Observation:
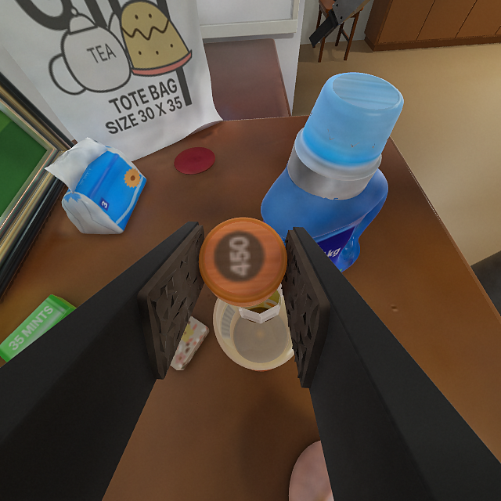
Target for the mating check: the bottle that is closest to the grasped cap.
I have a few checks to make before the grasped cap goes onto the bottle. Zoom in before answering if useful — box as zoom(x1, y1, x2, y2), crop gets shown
zoom(190, 200, 320, 330)
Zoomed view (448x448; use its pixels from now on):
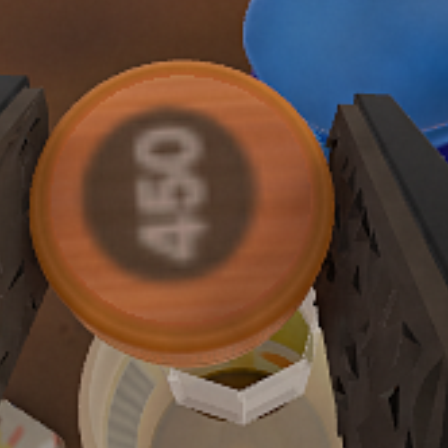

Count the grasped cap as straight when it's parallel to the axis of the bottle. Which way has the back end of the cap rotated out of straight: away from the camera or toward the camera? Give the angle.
Toward the camera, 12°

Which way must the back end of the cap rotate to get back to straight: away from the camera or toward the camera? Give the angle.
Away from the camera, 12°

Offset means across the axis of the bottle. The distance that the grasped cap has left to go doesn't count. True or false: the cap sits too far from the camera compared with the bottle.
True

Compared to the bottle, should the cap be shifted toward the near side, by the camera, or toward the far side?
Toward the near side, 4.5 mm.

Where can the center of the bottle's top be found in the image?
(233, 304)

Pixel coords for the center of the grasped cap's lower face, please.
(186, 235)

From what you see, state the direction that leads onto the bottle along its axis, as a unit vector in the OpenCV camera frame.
[0.05, 0.50, 0.87]

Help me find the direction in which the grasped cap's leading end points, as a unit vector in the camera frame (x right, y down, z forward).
[0.00, 0.31, 0.95]

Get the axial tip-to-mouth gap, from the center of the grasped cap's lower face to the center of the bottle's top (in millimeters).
14.4 mm

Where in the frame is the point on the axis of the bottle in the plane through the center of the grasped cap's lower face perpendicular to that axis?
(231, 264)

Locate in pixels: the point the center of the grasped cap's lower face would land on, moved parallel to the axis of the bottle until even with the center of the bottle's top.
(194, 278)

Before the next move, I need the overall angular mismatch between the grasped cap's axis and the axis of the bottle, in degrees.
12 degrees
